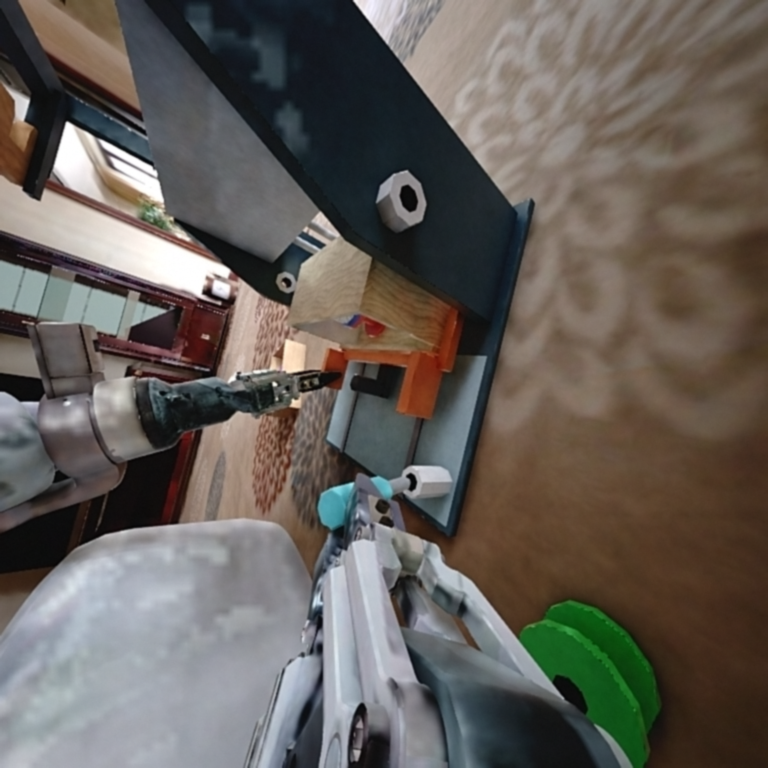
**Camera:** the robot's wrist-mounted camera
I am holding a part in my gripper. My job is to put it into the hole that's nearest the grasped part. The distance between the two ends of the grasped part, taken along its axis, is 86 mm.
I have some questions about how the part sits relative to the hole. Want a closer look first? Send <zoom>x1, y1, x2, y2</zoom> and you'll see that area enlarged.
<zoom>350, 430, 450, 530</zoom>
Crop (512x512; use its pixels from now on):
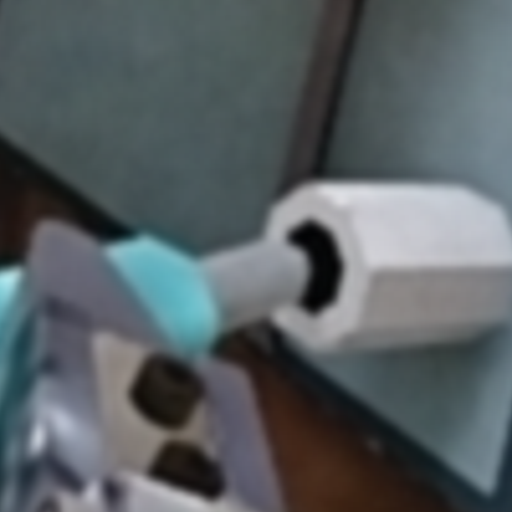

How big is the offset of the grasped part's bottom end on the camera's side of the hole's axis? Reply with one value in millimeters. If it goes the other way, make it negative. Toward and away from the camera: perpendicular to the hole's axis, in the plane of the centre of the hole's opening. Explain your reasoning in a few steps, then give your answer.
Leading end at (294, 267), hole at (311, 266)
Gap along the axis ≈ 5.2 mm
Pushed straight in, it lands at (319, 267)
Its miss has a component of 7.9 px closer to the camera
Scale that way ≈ 4.71 px/mm
Offset = 7.9 / 4.71 = 1.7 mm
Answer: 1.7

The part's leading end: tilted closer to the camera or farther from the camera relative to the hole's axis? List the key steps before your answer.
If it were straight, the part would be seen about 46° from end-on
It's seen about 26° from end-on
Its tail end leans 46 - 26 = 20° closer to the camera, so its leading end points farther from the camera
Answer: Farther

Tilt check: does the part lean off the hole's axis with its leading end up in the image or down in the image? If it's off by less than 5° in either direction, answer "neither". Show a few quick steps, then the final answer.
Leading end at (294, 267)
30 mm back along its center line: (195, 302)
If it were straight, that would be at (132, 272)
The difference has a component of 31.3 px down in the image
At about 8.22 px/mm, that's 31.3 / 8.22 = 3.8 mm
Its tail end leans asin(3.8 / 30) = 7° that way, so its leading end points up in the image
Answer: Up
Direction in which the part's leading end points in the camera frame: [0.50, 0.18, 0.85]
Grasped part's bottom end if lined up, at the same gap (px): (286, 267)
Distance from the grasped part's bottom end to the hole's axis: 1.7 mm
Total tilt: 22°
